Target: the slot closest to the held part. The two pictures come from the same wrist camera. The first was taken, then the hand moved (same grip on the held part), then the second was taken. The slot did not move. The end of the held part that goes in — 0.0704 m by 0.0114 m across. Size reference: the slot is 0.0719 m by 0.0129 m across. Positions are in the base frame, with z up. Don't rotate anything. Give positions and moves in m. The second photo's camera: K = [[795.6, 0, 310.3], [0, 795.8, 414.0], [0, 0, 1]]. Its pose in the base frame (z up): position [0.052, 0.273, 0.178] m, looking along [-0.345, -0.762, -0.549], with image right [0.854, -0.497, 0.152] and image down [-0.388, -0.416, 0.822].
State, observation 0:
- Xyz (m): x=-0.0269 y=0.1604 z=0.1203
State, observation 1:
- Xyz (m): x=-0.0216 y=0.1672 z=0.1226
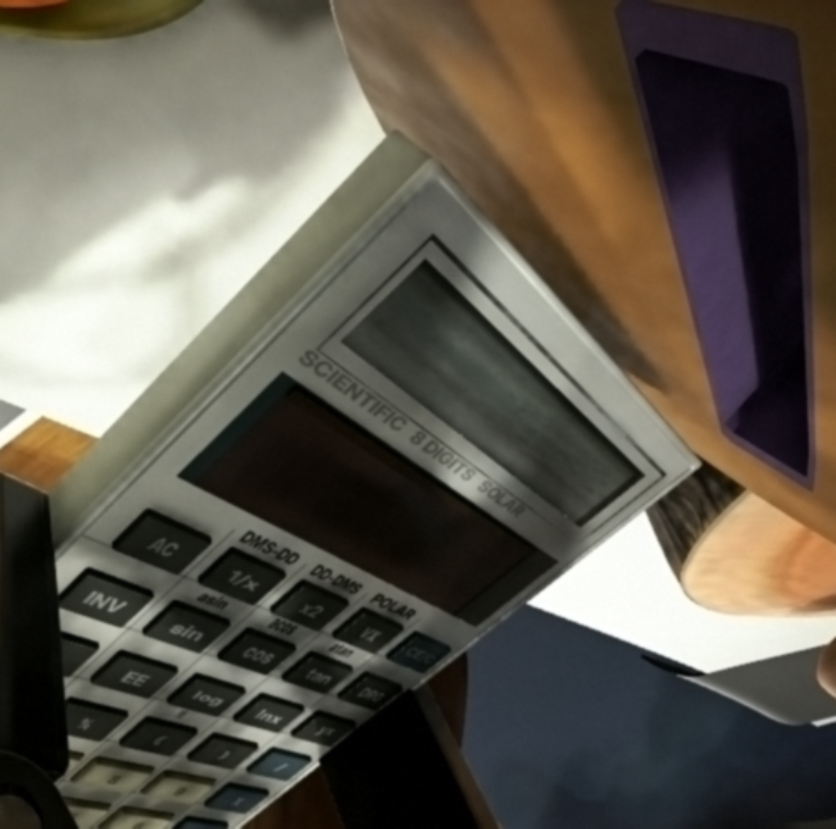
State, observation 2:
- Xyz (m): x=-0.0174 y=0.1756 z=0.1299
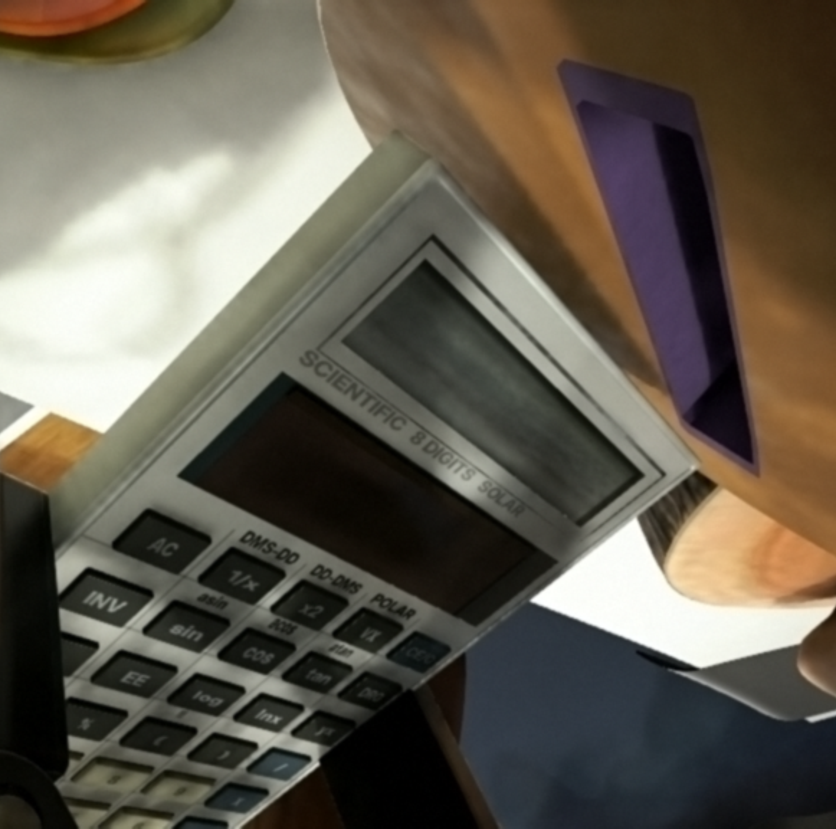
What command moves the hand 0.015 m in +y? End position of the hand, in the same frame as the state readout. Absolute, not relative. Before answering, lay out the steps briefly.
Now at x=-0.0174 y=0.1756 z=0.1299
Move by x=0.0000 y=0.0150 z=0.0000
x: -0.0174 + 0.0000 = -0.0174
y: 0.1756 + 0.0150 = 0.1906
z: 0.1299 + 0.0000 = 0.1299
Final answer: x=-0.0174 y=0.1906 z=0.1299
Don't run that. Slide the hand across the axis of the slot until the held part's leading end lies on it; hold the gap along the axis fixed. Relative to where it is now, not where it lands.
x=0.0044 y=-0.0041 z=0.0077
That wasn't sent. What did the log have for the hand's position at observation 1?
x=-0.0216 y=0.1672 z=0.1226
